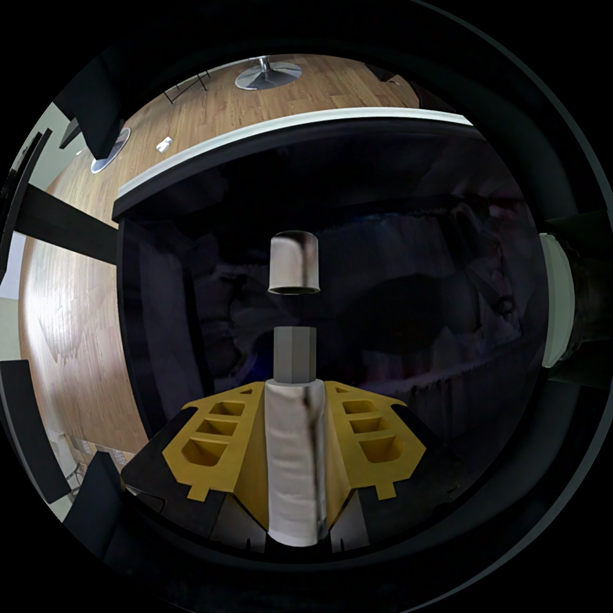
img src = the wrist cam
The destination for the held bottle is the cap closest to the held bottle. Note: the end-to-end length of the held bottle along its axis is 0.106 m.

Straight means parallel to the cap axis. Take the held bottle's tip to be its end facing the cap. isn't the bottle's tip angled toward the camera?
no
